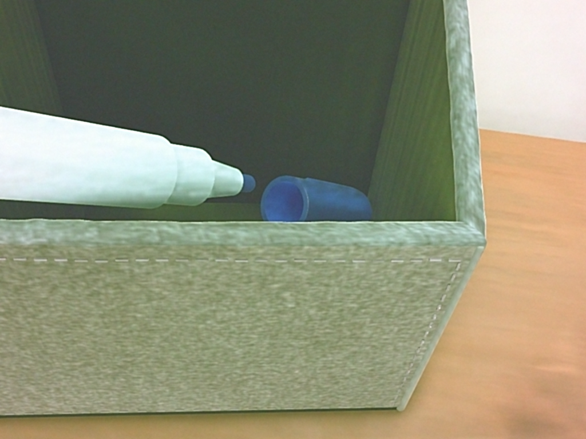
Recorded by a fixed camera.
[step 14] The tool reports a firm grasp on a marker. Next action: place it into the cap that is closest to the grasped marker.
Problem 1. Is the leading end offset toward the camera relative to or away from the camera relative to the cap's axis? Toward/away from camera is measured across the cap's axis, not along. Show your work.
Leading end at [250, 184], cap at [283, 205]
Gap along the axis ≈ 18.7 mm
Pushed straight in, it lands at [297, 191]
Its miss has a component of 11.4 px toward the camera
Scale that way ≈ 3.22 px/mm
Offset = 11.4 / 3.22 = 3.5 mm
Answer: toward
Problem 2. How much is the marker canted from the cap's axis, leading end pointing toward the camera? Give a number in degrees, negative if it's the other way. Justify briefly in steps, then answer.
Leading end at [250, 184]
50 mm back along its center line: [59, 160]
If it were straight, that would be at [69, 156]
The difference has a component of 9.0 px away from the camera
At about 3.64 px/mm, that's 9.0 / 3.64 = 2.5 mm
Its tail end leans asin(2.5 / 50) = 3° that way, so its leading end points toward the camera
Answer: 3
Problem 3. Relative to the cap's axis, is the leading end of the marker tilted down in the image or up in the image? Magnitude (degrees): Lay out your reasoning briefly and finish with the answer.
Leading end at [250, 184]
50 mm back along its center line: [59, 160]
If it were straight, that would be at [69, 156]
The difference has a component of 5.2 px down in the image
At about 5.81 px/mm, that's 5.2 / 5.81 = 0.9 mm
Its tail end leans asin(0.9 / 50) = 1° that way, so its leading end points up in the image
Answer: 1° up
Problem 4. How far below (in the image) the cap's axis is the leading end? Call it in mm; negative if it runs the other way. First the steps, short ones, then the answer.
Leading end at [250, 184], cap at [283, 205]
Gap along the axis ≈ 18.7 mm
Pushed straight in, it lands at [297, 191]
Its miss has a component of 15.7 px up in the image
Scale that way ≈ 3.96 px/mm
Offset = 15.7 / 3.96 = 4.0 mm
Answer: -4.0
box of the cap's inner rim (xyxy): [264, 181, 303, 229]
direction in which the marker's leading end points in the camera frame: [0.61, 0.04, 0.79]
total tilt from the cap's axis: 3°
